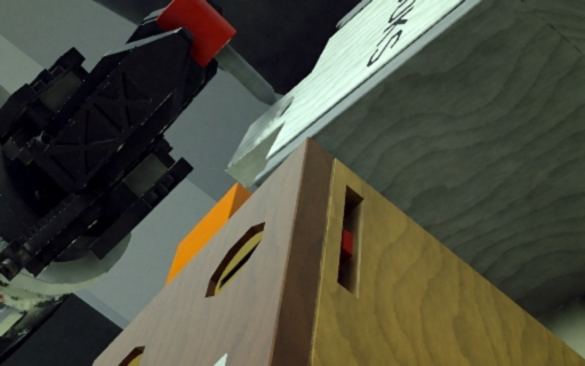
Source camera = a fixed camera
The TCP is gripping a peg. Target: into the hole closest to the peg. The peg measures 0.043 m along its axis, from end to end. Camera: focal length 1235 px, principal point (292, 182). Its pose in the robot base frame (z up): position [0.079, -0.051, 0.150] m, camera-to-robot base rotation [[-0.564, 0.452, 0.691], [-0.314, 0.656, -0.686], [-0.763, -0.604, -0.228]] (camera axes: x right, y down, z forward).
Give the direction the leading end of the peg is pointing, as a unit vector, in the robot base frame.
[-0.02, 0.16, -0.99]

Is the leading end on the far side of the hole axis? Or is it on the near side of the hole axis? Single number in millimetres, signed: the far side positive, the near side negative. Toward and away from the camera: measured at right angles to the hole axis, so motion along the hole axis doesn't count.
10.2

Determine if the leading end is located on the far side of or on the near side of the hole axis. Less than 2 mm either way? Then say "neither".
Far side

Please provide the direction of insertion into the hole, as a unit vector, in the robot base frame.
[0.00, 0.00, -1.00]

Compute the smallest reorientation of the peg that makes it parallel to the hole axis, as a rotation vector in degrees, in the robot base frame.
[-9, -1, 0]

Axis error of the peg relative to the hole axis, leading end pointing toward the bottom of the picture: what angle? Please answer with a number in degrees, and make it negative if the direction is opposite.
5

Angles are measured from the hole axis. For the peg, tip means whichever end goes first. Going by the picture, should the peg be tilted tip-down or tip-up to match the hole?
tip-up

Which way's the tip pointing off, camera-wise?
Toward the camera.

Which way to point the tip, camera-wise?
Away from the camera.

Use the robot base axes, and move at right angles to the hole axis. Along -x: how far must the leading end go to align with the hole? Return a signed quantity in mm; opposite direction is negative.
7.3

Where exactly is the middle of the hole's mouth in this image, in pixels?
(284, 108)

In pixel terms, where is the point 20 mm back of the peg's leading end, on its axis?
(227, 56)

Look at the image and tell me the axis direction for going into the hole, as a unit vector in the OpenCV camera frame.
[0.76, 0.60, 0.23]

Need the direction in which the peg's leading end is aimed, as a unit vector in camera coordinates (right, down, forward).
[0.72, 0.69, 0.11]

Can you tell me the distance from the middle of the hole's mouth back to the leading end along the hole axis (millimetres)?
1.6 mm

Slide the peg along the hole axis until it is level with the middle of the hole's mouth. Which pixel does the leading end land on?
(278, 105)

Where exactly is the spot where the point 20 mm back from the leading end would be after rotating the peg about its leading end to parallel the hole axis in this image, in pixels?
(223, 61)
